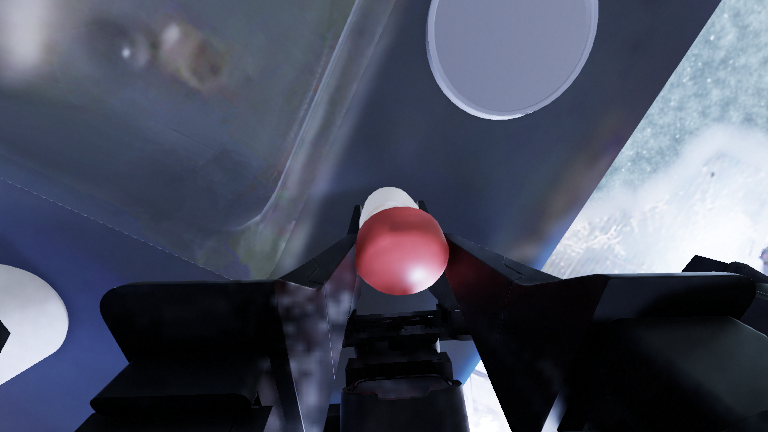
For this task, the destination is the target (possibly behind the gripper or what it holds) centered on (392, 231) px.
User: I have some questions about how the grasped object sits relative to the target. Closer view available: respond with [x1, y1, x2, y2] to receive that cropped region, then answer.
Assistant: [330, 180, 480, 330]
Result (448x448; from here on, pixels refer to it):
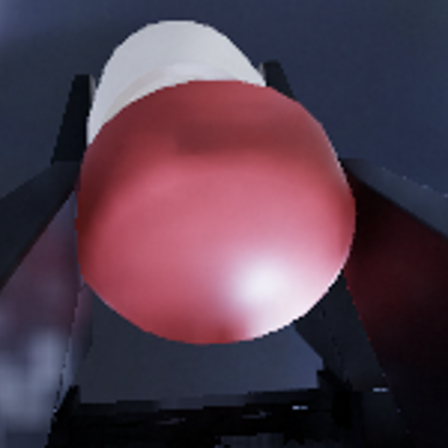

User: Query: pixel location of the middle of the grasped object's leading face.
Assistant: (207, 189)

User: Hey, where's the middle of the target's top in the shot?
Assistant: (187, 154)

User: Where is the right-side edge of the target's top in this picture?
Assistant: (277, 134)

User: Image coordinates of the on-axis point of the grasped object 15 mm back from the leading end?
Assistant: (217, 256)

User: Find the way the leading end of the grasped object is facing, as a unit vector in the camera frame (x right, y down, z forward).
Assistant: [-0.04, -0.55, 0.83]

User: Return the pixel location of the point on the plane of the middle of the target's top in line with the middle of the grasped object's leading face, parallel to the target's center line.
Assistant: (200, 161)

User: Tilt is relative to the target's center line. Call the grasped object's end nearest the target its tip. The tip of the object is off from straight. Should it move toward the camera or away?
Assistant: away

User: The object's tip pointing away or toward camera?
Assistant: toward

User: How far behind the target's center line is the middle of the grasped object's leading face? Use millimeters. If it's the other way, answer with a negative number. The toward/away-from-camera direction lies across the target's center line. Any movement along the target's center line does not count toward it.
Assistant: 2

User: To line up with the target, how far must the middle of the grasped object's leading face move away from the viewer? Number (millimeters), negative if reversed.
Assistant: -2
